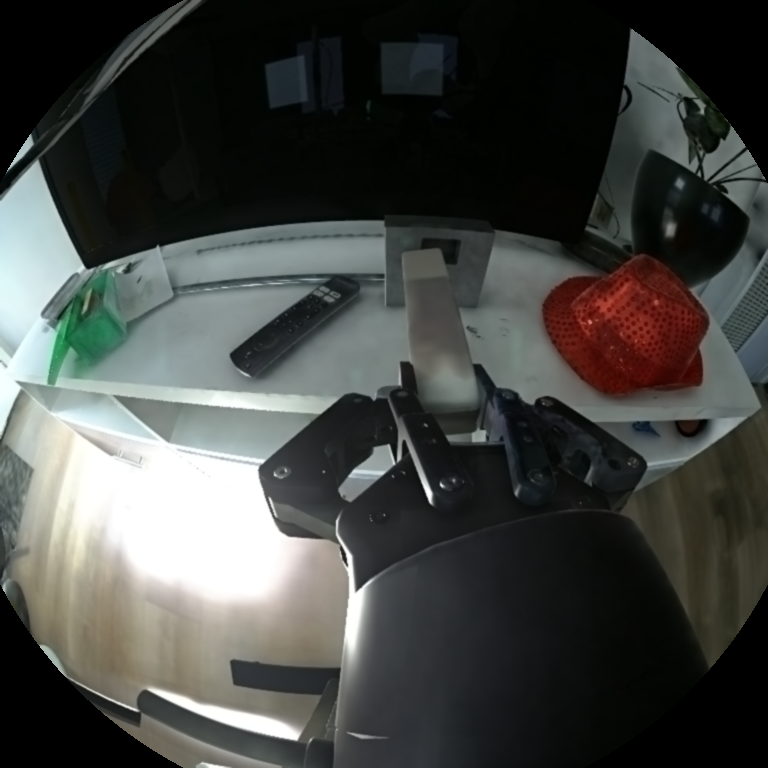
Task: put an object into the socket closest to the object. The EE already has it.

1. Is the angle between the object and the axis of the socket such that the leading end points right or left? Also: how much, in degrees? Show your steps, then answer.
Leading end at [422, 261]
50 mm back along its center line: [427, 294]
If it were straight, that would be at [428, 296]
The difference has a component of 0.3 px left
At about 1.32 px/mm, that's 0.3 / 1.32 = 0.2 mm
Its back end leans asin(0.2 / 50) = 0° that way
=> 0°
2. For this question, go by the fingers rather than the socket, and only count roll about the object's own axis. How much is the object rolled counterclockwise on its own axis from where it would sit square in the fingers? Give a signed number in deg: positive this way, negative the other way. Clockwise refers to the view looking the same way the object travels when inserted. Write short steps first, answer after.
Across its leading end, its midline runs from [404, 263] to [440, 259]
Square in the fingers, that would run from [404, 261] to [440, 262]
So it's rolled about 11° counterclockwise
=> 11
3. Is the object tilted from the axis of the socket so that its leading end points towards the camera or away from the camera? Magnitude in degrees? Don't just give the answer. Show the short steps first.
If it were straight, the object would be seen about 33° from end-on
It's seen about 30° from end-on
Its back end leans 33 - 30 = 3° towards the camera, so its leading end points away from the camera
=> away, 3°
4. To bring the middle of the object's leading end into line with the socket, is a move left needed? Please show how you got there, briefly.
Leading end at [422, 261], socket at [440, 251]
Gap along the axis ≈ 16.4 mm
Pushed straight in, it lands at [420, 252]
Its miss has a component of 19.1 px left
Scale that way ≈ 1.08 px/mm
Offset = 19.1 / 1.08 = 17.7 mm
=> no
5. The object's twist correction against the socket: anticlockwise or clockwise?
The twist correction is clockwise.
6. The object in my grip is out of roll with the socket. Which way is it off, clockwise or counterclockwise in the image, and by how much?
Counterclockwise, by 10°.
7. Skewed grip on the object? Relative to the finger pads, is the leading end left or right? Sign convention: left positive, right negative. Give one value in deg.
1
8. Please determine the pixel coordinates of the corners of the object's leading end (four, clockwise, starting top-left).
[402, 251], [439, 247], [441, 271], [406, 275]
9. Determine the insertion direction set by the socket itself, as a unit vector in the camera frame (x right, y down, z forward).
[0.00, -0.82, 0.57]
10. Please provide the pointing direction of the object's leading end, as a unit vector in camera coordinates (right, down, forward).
[0.02, -0.80, 0.60]
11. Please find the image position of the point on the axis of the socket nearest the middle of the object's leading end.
[442, 260]
